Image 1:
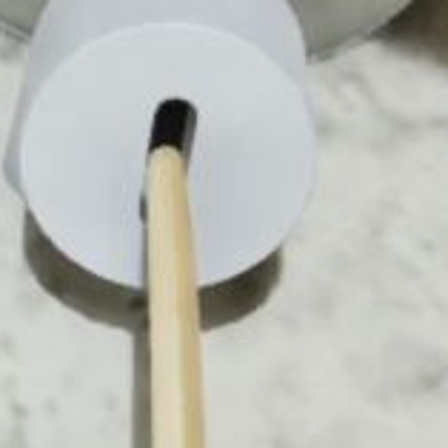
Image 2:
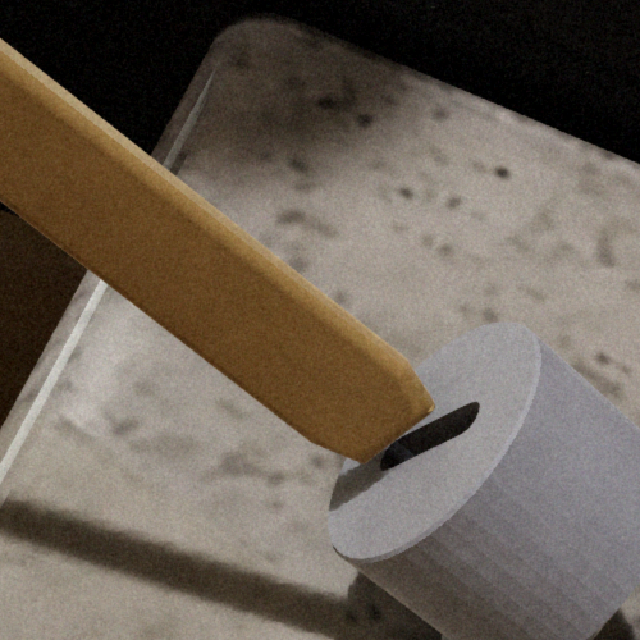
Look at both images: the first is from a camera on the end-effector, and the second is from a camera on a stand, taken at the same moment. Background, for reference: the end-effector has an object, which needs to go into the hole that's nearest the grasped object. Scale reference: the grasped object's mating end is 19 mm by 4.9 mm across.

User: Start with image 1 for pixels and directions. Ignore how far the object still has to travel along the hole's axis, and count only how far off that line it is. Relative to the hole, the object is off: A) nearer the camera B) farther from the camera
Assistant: B

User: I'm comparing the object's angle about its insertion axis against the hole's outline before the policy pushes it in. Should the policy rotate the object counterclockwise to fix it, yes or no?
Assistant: No.

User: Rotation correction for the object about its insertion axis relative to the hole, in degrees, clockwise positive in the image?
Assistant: +16
